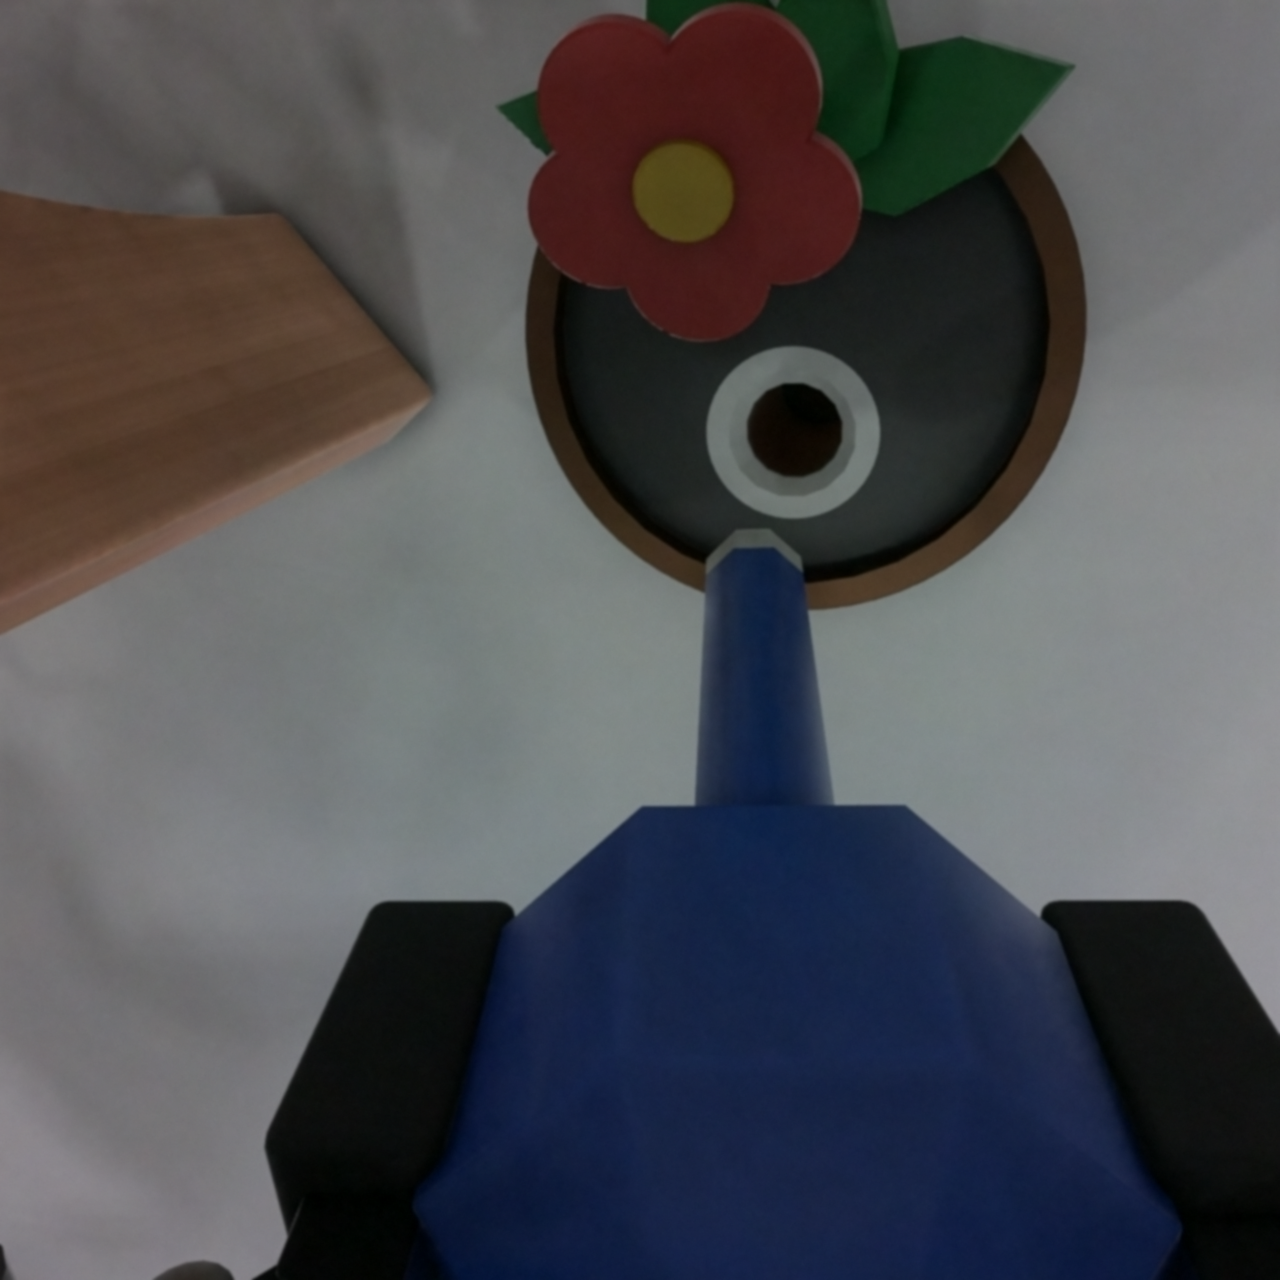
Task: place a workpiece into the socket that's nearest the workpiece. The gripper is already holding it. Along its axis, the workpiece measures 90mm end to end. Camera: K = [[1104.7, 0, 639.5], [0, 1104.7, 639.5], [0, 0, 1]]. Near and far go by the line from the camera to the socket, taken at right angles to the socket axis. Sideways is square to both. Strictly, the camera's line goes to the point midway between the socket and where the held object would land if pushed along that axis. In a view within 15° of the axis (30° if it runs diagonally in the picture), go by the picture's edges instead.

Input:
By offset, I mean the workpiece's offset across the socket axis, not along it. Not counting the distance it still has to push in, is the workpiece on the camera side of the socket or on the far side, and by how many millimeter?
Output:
On the far side, 8.2 mm.
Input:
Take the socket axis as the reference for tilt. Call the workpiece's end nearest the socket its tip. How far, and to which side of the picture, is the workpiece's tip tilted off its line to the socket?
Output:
11° to the left
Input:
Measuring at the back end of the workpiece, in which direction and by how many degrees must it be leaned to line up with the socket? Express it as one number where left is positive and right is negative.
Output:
+11°
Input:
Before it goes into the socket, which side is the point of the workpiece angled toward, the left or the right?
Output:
It's angled toward the left.
